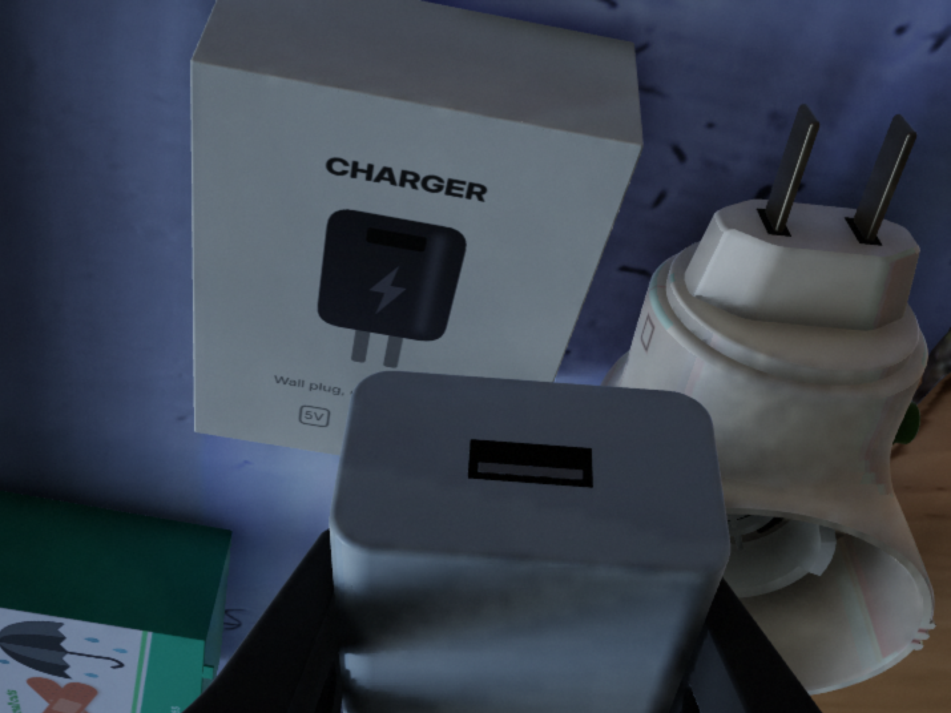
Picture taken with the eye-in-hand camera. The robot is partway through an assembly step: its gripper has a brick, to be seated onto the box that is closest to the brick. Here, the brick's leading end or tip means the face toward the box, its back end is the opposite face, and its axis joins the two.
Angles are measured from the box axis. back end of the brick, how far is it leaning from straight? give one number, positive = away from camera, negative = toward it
-3°
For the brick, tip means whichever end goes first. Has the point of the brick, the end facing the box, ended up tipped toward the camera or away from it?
Away from it
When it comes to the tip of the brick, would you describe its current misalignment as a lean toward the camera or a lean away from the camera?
Away
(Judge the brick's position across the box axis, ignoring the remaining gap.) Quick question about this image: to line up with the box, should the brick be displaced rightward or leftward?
It should be displaced leftward.
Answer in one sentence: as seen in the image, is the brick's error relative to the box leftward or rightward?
Its error is rightward.
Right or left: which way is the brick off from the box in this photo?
It's off to the right.
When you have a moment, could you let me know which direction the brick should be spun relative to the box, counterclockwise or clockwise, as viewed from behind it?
Clockwise
